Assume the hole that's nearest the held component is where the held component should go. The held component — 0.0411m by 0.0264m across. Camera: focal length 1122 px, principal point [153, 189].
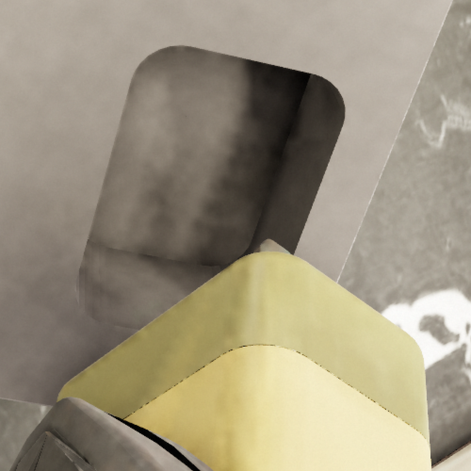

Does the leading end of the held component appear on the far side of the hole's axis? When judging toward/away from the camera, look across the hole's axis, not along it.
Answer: Yes

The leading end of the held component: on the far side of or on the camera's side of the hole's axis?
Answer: Far side

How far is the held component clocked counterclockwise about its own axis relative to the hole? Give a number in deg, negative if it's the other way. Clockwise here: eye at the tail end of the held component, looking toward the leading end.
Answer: -25

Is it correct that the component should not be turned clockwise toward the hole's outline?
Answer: Yes

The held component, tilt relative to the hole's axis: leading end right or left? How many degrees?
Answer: 13 deg right

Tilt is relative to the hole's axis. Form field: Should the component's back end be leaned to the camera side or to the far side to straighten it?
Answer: The back end should be leaned 11° to the camera side.
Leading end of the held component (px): [241, 271]
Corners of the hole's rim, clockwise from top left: [143, 35], [358, 84], [257, 350], [66, 316]
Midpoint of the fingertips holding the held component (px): [258, 455]
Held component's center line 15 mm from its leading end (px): [233, 363]
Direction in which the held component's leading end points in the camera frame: [0.13, -0.67, 0.73]
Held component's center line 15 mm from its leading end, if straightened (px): [257, 343]
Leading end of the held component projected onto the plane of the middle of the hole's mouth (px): [236, 245]
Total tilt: 16 deg
